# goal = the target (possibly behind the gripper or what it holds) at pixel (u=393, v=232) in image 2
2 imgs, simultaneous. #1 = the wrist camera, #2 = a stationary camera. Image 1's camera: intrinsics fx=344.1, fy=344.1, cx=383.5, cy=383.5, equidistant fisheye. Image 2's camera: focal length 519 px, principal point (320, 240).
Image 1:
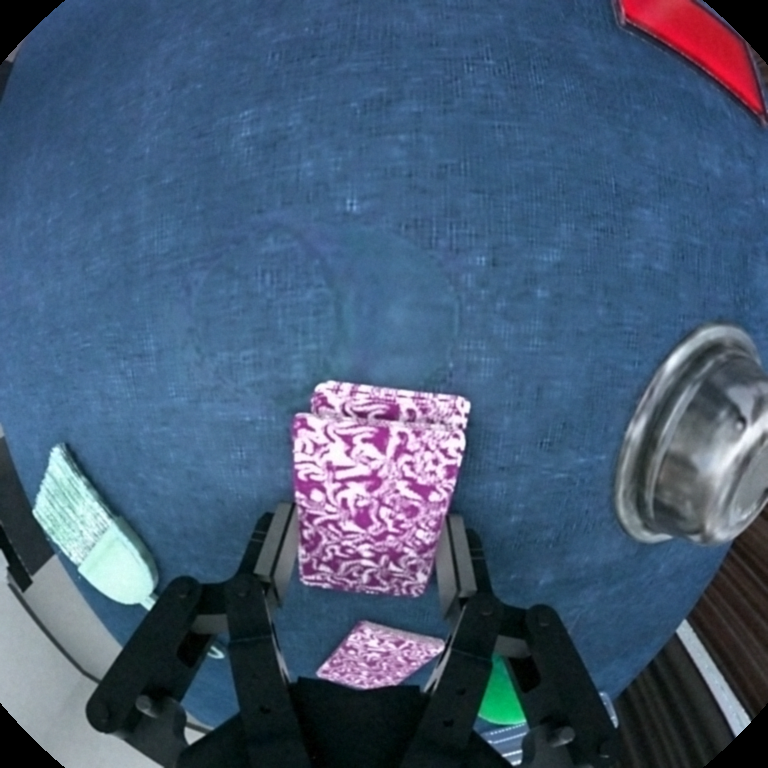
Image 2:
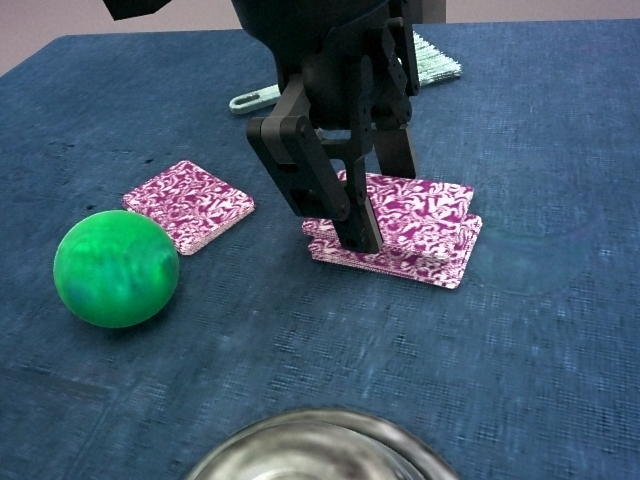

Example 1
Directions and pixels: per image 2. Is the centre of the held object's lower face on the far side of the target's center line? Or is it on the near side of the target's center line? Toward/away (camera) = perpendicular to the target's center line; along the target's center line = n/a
far side
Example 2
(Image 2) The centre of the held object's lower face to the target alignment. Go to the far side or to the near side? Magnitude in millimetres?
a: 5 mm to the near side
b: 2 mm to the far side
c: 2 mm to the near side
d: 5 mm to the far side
a
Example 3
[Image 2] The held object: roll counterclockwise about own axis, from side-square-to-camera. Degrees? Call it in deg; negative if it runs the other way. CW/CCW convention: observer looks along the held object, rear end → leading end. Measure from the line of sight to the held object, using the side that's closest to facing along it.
-24
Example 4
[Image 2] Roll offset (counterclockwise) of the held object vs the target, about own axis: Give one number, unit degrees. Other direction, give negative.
1
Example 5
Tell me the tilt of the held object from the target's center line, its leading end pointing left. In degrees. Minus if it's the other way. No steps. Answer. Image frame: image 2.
-2
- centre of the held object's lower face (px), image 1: (369, 518)
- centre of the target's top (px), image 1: (381, 495)
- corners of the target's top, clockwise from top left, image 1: (316, 386), (467, 401), (431, 571), (316, 560)
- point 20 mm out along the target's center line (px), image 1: (379, 525)
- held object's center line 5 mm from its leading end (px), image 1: (368, 526)
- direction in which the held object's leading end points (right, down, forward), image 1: [0.03, -0.31, 0.95]
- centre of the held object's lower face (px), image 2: (388, 213)
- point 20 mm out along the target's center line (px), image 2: (391, 207)
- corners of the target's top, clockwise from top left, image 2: (343, 191), (480, 215), (456, 284), (306, 250)
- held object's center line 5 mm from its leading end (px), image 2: (387, 207)
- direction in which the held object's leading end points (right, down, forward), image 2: [0.19, 0.71, 0.68]
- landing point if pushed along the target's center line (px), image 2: (389, 227)
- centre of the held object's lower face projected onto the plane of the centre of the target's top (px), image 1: (371, 502)
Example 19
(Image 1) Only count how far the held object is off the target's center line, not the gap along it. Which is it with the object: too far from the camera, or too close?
Too far from the camera, 4 mm.
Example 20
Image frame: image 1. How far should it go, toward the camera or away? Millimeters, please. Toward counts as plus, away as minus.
+4 mm
